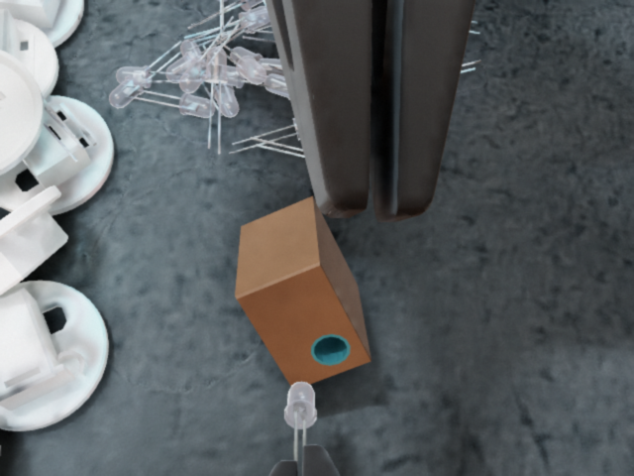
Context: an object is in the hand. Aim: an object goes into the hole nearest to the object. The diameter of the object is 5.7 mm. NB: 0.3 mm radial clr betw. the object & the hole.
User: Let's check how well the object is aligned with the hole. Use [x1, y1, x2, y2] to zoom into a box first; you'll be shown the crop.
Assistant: [170, 236, 410, 476]
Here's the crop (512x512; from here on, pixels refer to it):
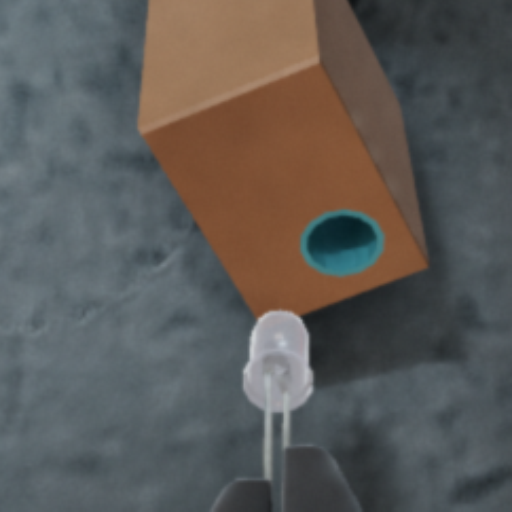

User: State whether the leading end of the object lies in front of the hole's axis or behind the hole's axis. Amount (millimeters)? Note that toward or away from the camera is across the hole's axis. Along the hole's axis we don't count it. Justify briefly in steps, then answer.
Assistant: Leading end at (280,323), hole at (342,243)
Gap along the axis ≈ 7.1 mm
Pushed straight in, it lands at (278,269)
Its miss has a component of 21.1 px away from the viewer
Scale that way ≈ 8.65 px/mm
Offset = 21.1 / 8.65 = 2.4 mm
Answer: 2.4 mm behind

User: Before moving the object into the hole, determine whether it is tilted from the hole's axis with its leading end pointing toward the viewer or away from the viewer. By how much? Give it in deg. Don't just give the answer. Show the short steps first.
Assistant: Leading end at (280,323)
20 mm back along its center line: (273,479)
If it were straight, that would be at (289,507)
The difference has a component of 26.4 px toward the viewer
At about 9.43 px/mm, that's 26.4 / 9.43 = 2.8 mm
Its rear end leans asin(2.8 / 20) = 8° that way, so its leading end points away from the viewer
Answer: 8° away

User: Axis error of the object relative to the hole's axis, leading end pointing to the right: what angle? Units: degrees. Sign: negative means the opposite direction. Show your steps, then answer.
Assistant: Leading end at (280,323)
20 mm back along its center line: (273,479)
If it were straight, that would be at (289,507)
The difference has a component of 13.6 px to the left
At about 13.47 px/mm, that's 13.6 / 13.47 = 1.0 mm
Its rear end leans asin(1.0 / 20) = 3° that way, so its leading end points to the right
Answer: +3

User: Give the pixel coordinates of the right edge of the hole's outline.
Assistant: (377,240)

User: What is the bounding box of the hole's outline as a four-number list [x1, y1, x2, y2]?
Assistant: [307, 215, 377, 270]

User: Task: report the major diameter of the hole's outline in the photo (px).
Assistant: 71

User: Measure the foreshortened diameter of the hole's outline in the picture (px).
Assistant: 54

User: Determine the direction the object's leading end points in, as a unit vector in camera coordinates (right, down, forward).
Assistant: [0.01, -0.38, 0.93]

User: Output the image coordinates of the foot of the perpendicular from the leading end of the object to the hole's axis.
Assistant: (347,296)
